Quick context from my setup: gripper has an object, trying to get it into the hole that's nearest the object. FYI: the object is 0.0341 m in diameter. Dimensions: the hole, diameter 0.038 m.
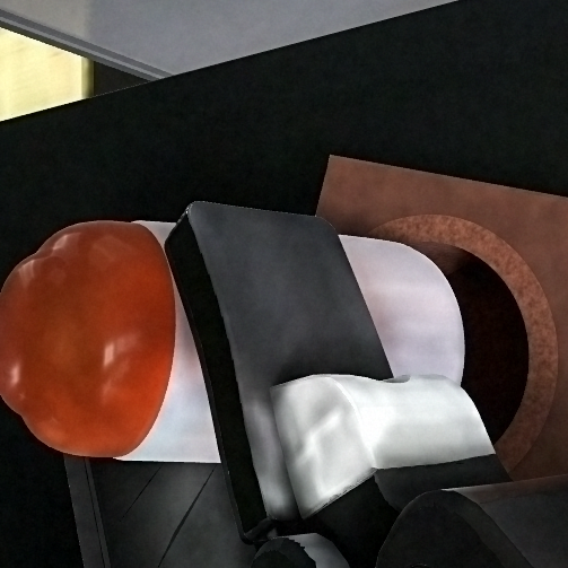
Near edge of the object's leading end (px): [471, 353]
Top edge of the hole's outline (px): [423, 241]

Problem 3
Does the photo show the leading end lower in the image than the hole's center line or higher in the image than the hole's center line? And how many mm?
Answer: Higher, 0.4 mm
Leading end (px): [396, 351]
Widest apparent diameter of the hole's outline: 230 px
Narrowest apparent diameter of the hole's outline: 202 px
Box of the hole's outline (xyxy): [325, 242, 528, 472]
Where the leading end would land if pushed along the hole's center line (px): [420, 352]
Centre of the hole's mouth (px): [420, 354]
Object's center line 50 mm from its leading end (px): [93, 336]
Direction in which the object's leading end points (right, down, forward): [0.76, 0.11, 0.64]

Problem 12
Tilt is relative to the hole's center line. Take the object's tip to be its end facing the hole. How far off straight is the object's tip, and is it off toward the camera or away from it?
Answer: 18°, toward the camera

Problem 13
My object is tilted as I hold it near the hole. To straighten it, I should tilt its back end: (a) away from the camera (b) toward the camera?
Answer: b
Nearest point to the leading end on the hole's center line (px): [395, 353]
